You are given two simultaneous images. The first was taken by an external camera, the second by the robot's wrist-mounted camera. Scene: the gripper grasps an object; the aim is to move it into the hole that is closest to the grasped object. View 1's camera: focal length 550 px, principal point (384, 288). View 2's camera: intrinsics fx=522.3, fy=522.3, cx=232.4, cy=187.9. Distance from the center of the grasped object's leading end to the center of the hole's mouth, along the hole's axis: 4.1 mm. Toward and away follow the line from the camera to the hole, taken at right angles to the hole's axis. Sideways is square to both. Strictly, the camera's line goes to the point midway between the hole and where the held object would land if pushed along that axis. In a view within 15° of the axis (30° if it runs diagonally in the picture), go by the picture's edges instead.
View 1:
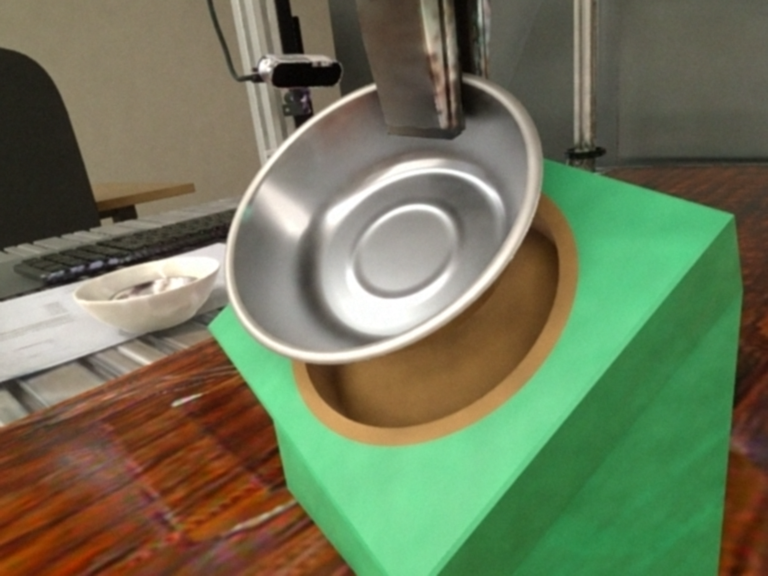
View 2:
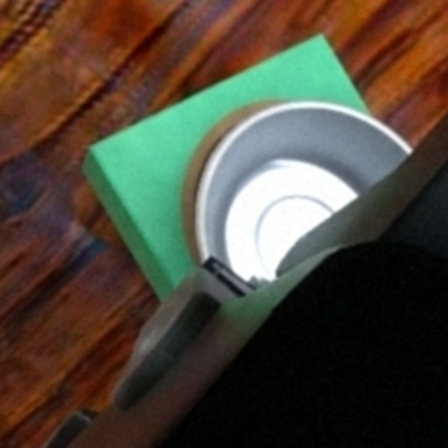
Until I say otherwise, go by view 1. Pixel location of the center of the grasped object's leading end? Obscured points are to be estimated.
(404, 251)

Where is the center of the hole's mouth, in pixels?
(417, 292)

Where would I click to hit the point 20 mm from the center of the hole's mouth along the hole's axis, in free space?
(374, 242)

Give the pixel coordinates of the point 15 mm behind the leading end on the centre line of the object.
(377, 216)

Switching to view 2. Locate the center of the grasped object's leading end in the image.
(302, 244)

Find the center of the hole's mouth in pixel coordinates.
(296, 211)

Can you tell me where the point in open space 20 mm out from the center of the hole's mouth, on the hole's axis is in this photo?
(328, 199)

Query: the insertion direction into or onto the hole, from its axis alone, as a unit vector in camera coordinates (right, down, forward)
[-0.35, 0.21, 0.91]

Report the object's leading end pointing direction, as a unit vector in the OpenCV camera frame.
[-0.29, 0.32, 0.90]

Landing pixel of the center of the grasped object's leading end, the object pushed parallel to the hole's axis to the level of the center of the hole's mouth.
(296, 245)

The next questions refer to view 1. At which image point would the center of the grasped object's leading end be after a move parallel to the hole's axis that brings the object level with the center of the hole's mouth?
(412, 260)

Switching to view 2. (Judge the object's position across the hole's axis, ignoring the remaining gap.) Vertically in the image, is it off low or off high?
Low

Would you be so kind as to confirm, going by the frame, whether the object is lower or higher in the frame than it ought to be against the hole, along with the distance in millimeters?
Lower, 10.2 mm

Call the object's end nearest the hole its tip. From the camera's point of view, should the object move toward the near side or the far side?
Toward the far side.

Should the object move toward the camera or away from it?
away

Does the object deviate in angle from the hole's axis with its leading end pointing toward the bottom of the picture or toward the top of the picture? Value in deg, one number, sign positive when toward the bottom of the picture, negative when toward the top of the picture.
7

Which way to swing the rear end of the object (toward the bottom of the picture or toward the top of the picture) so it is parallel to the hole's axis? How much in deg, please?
7° down

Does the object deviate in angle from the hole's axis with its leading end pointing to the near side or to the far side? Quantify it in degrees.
1° to the far side

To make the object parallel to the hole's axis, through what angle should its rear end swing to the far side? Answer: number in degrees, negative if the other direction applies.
1
